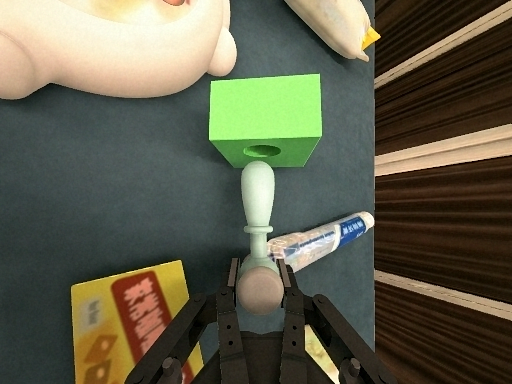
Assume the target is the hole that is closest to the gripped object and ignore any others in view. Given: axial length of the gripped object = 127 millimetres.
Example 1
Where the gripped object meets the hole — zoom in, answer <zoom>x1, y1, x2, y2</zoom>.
<zoom>170, 110, 360, 300</zoom>
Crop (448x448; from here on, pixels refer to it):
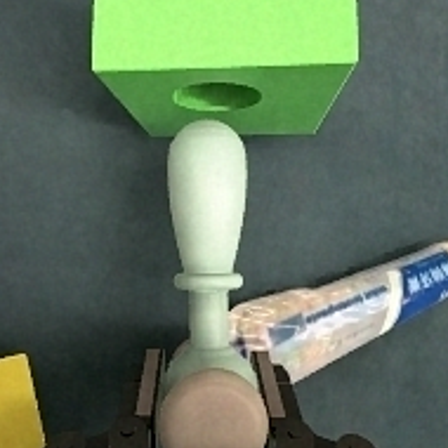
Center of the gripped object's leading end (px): (206, 120)
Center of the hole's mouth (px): (216, 98)

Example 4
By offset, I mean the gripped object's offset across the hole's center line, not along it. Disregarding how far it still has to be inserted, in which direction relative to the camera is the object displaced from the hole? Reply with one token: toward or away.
away
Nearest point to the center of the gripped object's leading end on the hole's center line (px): (216, 103)
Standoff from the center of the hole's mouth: 2.2 mm
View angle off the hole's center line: 71°

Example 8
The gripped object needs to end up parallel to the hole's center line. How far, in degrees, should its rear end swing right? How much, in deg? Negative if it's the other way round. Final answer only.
-1
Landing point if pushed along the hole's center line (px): (206, 115)
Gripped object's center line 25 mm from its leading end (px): (207, 179)
